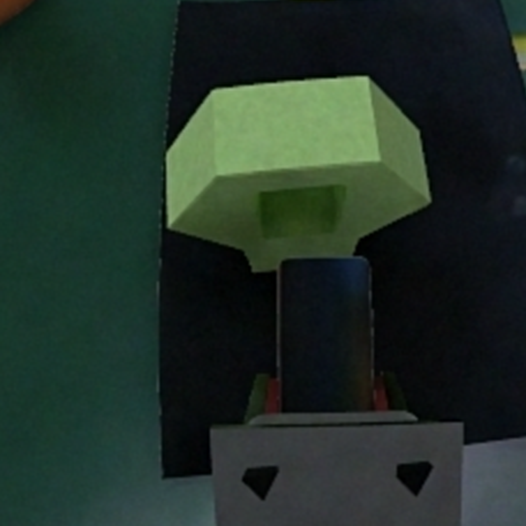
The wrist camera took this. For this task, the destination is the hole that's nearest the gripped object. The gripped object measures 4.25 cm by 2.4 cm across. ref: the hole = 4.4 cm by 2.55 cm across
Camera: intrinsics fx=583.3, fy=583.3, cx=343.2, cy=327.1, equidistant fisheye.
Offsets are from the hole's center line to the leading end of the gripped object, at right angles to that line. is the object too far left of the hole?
no
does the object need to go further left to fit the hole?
yes
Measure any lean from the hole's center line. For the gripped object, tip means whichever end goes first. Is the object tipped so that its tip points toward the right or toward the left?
Its tip points toward the right.
